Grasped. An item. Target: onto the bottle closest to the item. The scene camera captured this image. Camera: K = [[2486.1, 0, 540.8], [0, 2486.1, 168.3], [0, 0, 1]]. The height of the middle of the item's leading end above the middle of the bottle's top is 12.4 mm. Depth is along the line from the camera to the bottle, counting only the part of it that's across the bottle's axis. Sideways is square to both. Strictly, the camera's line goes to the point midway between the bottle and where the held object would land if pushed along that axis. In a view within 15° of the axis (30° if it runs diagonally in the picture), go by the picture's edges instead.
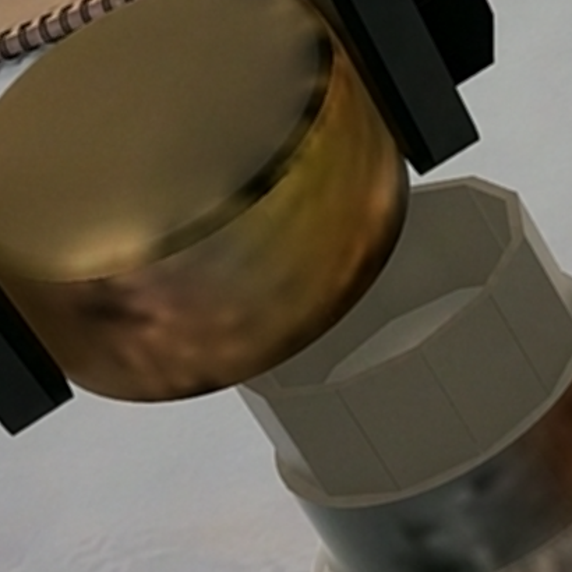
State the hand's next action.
Tilt the item's top 13.6° to the far side, pivoting on its leading end. Shift the item 1.08 cm right. Then guide it straight on.
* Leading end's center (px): (222,245)
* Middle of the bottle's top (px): (373,282)
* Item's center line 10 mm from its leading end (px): (179,177)
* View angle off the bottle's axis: 62.8°
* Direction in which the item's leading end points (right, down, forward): [0.33, 0.69, 0.65]
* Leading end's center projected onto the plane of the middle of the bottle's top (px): (282,338)
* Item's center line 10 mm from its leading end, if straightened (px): (171,168)
